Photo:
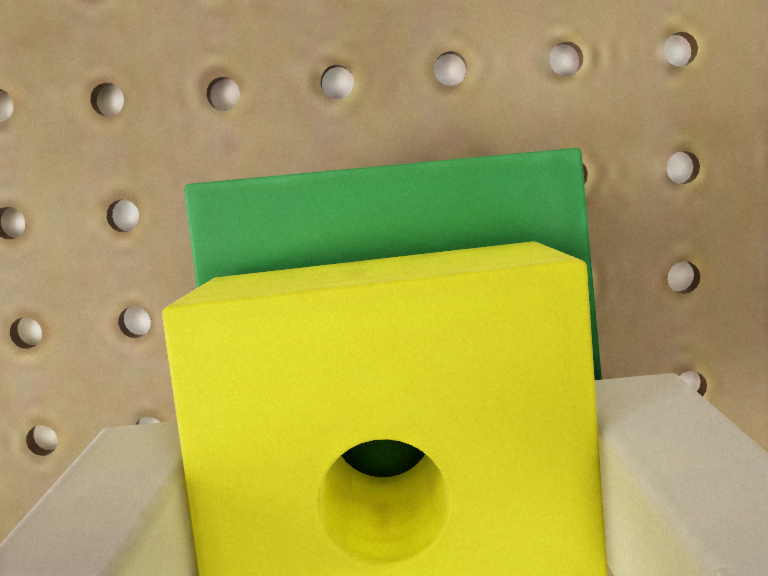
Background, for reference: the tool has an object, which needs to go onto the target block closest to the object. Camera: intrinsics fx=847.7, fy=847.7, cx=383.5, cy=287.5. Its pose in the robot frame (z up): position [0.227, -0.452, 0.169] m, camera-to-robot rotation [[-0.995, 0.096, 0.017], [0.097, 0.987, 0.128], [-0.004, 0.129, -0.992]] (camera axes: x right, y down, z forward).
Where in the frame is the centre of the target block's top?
x=404, y=366
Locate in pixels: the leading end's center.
x=392, y=428
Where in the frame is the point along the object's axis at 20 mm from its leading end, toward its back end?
x=395, y=472
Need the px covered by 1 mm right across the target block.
6.6
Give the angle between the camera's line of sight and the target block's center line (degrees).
13
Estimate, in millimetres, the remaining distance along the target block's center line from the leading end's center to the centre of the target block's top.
Hard to tell from nearly end-on: roughly 0 to 11 mm. A side view would settle it.
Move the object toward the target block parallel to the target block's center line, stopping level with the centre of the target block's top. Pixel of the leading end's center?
x=392, y=426
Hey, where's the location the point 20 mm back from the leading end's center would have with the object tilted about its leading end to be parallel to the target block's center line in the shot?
x=393, y=473
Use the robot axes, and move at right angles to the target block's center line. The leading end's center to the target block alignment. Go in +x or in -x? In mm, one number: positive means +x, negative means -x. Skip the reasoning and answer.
-2.7
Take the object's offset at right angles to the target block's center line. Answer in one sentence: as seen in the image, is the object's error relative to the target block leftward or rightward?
Its error is leftward.
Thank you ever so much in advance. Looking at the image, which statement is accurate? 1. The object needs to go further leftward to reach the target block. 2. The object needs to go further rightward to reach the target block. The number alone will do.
2
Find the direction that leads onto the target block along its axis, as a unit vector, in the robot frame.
[0.00, 0.00, -1.00]
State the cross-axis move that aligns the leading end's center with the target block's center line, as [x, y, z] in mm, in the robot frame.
[-2.7, -9.2, 0.0]
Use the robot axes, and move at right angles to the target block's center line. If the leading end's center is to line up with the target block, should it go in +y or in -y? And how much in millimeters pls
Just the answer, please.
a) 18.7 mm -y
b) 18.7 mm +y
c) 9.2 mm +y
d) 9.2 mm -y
d
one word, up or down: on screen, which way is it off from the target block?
down
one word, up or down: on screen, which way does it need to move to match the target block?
up
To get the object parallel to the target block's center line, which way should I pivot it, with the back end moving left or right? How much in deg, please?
1° left
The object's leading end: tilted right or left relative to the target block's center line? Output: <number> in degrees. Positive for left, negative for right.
+1
